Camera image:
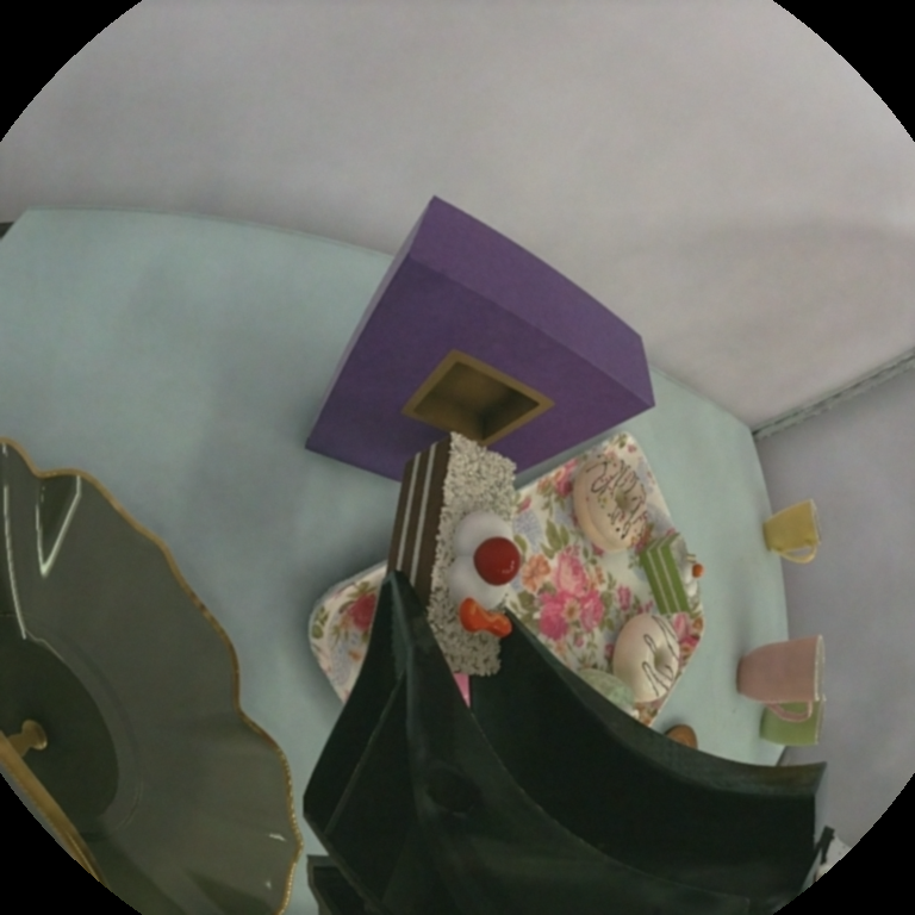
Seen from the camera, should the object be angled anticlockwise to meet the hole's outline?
Yes
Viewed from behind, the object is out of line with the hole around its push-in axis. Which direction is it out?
Clockwise
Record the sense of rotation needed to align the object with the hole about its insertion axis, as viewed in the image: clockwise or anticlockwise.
anticlockwise
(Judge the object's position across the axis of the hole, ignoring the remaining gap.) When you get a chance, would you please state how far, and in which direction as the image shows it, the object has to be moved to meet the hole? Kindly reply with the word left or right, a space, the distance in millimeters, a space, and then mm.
right 2.2 mm
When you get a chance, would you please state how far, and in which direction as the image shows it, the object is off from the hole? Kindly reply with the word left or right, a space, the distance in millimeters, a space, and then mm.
left 2.2 mm
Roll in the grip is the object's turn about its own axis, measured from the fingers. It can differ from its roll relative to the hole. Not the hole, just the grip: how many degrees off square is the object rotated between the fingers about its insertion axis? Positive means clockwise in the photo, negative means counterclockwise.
7°
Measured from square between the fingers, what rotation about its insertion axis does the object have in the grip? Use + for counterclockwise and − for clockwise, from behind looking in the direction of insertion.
-7°
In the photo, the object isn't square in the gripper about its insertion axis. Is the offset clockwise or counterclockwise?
Clockwise
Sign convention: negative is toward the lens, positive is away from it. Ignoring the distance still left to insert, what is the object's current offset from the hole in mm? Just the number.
13.9
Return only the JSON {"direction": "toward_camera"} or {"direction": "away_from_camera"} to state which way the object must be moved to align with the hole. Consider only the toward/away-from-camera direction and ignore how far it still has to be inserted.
{"direction": "toward_camera"}
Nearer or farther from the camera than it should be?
farther
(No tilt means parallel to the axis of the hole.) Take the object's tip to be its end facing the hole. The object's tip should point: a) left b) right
b
